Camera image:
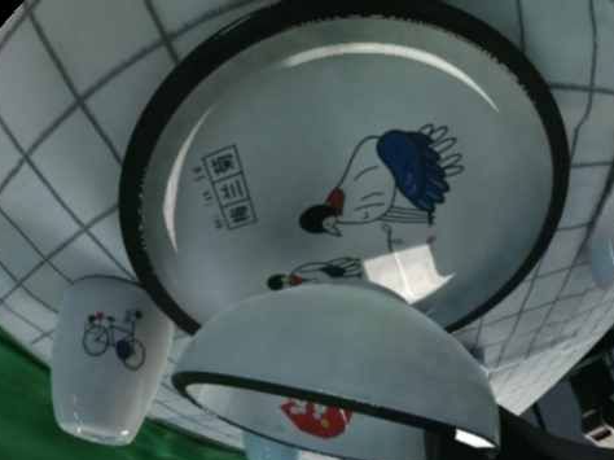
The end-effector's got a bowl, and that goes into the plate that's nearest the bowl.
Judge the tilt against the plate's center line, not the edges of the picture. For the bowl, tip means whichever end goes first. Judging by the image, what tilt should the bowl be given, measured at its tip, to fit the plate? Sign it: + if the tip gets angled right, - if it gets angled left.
-22°

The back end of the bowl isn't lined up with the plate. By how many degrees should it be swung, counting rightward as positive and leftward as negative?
+22°

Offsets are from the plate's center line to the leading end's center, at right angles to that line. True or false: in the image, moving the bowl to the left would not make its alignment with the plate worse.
False

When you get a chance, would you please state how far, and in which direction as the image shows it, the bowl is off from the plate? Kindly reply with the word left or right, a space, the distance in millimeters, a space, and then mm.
left 7.5 mm

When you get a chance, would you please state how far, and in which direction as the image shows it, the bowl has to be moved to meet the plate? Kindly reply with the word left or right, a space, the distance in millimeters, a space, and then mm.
right 7.5 mm

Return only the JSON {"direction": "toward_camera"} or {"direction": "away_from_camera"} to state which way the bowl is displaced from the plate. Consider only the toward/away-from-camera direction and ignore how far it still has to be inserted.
{"direction": "away_from_camera"}

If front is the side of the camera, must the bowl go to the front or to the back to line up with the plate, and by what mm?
To the front, 16.3 mm.
